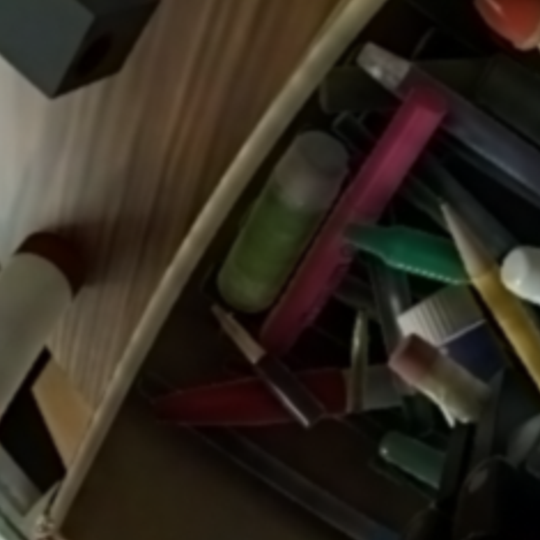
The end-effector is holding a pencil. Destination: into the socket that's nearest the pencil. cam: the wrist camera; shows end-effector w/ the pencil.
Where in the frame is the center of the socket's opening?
[93, 56]

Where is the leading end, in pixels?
[400, 348]

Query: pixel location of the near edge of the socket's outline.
[87, 49]

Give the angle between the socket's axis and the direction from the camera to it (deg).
69 deg

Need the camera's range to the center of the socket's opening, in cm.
17.2 cm

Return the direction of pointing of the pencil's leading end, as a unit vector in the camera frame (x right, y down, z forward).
[-0.78, -0.62, -0.09]

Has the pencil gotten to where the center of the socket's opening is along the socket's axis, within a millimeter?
no

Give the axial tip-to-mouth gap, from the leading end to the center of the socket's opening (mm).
89.3 mm

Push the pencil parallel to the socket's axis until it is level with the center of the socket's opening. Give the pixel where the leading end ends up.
[75, 83]

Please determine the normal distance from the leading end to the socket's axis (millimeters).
7.3 mm
